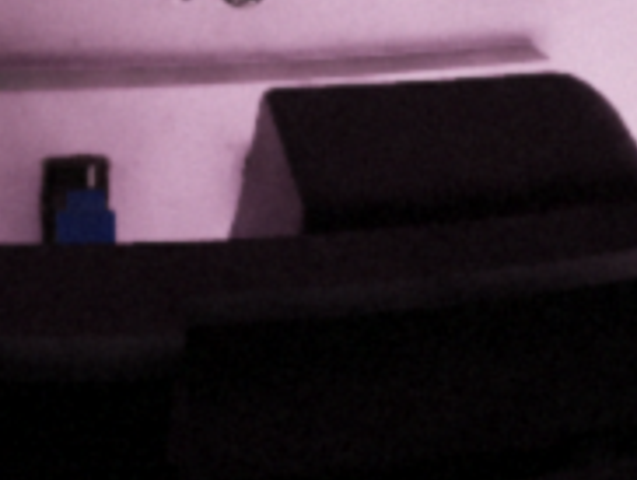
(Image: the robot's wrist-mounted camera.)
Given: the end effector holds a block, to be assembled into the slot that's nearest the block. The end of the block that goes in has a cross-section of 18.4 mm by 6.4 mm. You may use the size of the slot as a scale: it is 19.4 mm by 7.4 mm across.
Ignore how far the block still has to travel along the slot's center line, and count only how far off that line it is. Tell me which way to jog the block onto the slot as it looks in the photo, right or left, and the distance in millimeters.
Left, 2 millimeters
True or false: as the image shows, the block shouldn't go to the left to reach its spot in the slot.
False
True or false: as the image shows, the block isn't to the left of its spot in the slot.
True
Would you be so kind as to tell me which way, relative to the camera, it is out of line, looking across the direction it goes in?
Away from the camera
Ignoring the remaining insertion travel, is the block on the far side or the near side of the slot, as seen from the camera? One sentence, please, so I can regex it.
It is on the far side.
